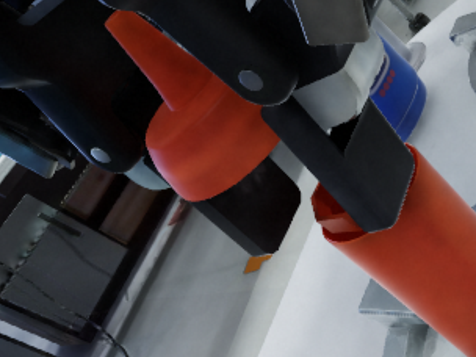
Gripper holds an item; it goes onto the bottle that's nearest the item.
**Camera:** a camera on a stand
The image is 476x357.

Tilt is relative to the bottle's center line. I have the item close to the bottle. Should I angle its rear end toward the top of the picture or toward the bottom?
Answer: Bottom

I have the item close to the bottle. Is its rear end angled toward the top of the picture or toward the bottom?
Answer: Top

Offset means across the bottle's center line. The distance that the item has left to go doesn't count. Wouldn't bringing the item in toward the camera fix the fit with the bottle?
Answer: No

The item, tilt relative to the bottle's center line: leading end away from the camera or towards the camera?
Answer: away

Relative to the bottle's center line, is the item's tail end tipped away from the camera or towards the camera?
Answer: towards

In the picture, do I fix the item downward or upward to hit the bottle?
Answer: Fix it upward in the picture.

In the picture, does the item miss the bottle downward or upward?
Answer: It misses downward in the picture.
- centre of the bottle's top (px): [349, 175]
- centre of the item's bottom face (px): [241, 133]
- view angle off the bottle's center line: 62°
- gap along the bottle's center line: 33.3 mm
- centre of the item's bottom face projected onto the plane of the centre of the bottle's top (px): [350, 215]
